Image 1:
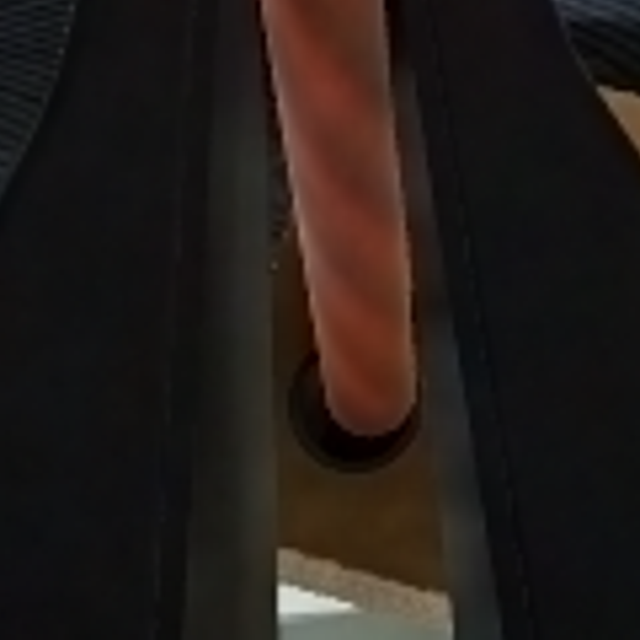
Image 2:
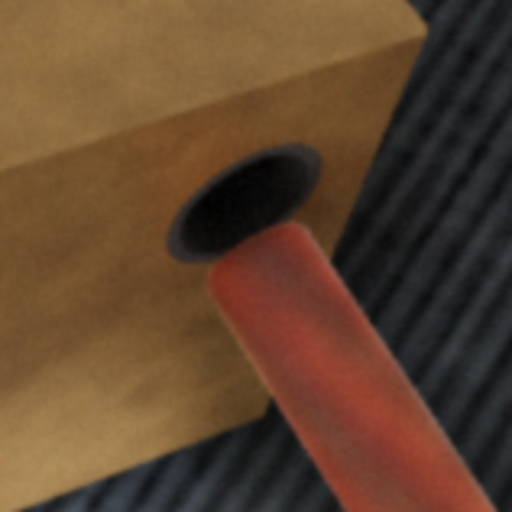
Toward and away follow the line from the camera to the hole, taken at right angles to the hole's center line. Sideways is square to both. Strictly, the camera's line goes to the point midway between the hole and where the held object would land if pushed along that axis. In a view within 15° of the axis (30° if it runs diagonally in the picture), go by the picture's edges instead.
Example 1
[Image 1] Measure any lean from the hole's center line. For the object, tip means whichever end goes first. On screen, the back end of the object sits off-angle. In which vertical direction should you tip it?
Down

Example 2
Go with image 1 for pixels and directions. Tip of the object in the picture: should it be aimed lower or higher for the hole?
higher

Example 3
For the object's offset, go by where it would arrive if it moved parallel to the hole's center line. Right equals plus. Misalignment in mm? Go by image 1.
1 mm
